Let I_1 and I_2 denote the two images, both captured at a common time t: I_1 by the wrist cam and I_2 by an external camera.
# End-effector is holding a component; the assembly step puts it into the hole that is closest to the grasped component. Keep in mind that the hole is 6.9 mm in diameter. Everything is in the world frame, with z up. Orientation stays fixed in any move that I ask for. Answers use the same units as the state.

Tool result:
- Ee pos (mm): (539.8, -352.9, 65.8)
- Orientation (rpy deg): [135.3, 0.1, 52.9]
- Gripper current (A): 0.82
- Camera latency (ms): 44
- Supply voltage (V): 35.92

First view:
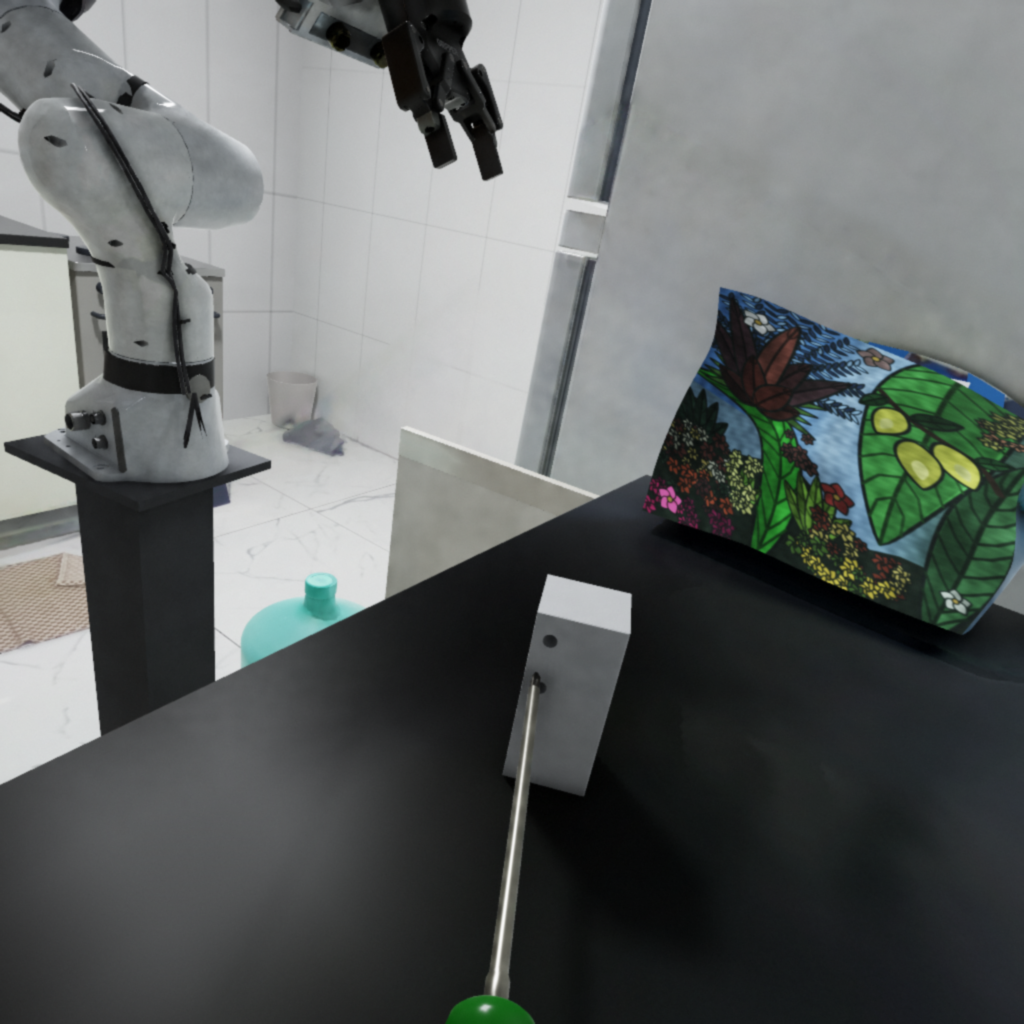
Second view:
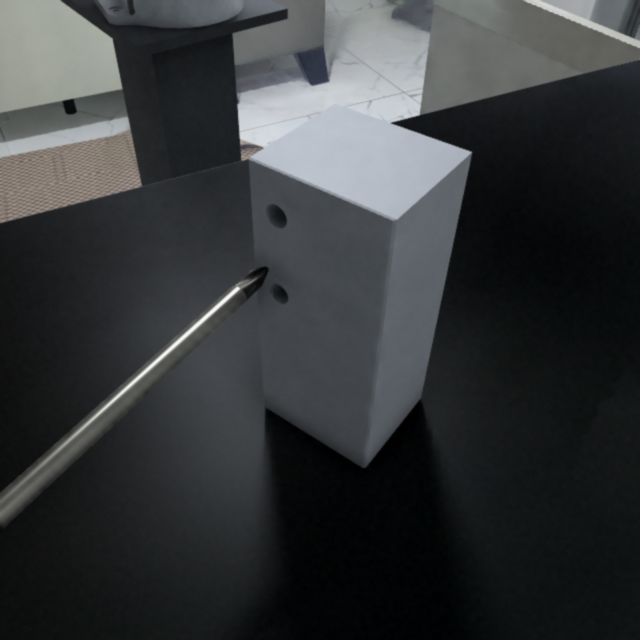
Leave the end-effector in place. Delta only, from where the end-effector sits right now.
(0.0, 0.0, 0.0)
